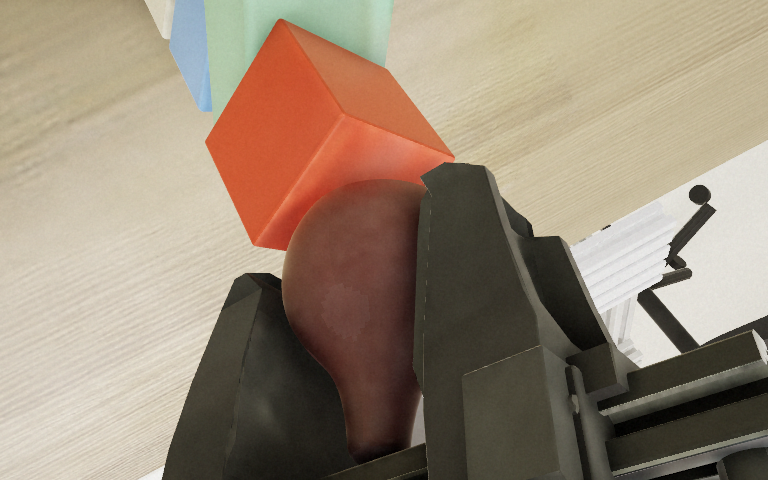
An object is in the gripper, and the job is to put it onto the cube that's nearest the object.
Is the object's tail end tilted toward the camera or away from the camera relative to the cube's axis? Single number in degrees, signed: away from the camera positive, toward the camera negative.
-11
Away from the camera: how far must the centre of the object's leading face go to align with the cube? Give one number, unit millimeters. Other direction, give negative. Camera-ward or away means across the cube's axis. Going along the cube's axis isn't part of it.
-0.3
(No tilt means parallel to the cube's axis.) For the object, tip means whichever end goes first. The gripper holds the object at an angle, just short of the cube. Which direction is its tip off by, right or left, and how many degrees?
Right, 25 degrees
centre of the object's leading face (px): [384, 237]
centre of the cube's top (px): [359, 200]
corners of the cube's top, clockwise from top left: [343, 114], [461, 154], [371, 265], [251, 248]
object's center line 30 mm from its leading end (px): [380, 398]
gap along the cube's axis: 9.4 mm
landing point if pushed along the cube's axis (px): [361, 200]
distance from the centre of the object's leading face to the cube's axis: 0.4 mm
